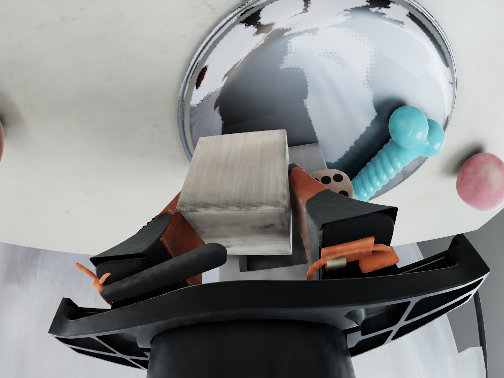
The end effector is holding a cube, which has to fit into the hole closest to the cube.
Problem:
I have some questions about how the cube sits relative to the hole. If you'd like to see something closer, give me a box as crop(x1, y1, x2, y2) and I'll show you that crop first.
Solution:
crop(170, 140, 400, 370)
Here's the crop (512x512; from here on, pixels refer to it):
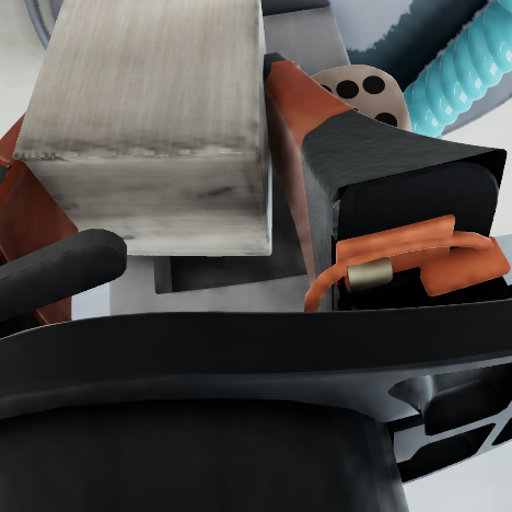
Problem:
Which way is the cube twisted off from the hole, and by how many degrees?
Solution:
Clockwise, 8°
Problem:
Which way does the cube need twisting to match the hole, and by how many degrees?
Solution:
Counterclockwise, 8°
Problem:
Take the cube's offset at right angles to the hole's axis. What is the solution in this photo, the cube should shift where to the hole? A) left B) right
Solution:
B
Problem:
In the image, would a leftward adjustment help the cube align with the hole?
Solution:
No
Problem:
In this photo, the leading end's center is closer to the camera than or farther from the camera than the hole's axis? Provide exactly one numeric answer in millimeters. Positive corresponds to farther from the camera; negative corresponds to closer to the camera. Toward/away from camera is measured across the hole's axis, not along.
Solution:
8.3
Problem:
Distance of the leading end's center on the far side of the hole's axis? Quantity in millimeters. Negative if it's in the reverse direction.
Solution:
8.3
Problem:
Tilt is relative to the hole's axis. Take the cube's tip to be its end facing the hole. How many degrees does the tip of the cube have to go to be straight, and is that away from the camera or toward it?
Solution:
3°, away from the camera
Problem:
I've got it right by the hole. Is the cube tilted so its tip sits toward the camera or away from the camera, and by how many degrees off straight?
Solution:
Tip toward the camera, 3°
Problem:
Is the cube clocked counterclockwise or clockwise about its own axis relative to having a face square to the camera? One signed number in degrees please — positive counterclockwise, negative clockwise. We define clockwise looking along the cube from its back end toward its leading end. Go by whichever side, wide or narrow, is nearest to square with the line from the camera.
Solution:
-21
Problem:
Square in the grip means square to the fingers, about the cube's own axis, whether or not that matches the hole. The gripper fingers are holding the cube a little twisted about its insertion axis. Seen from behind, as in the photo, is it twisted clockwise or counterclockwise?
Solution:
Clockwise
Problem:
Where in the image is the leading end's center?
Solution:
[184, 175]
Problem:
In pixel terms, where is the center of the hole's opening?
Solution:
[241, 193]
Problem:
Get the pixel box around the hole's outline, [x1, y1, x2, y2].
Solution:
[148, 103, 351, 294]
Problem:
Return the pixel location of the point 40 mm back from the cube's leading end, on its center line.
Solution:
[151, 81]
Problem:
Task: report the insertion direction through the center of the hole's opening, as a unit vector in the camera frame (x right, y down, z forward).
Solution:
[0.18, 0.57, 0.80]
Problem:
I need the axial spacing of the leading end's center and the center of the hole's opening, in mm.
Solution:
4.3 mm
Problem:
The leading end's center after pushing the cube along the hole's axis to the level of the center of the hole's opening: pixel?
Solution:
[187, 182]
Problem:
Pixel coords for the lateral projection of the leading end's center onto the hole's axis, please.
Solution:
[240, 186]
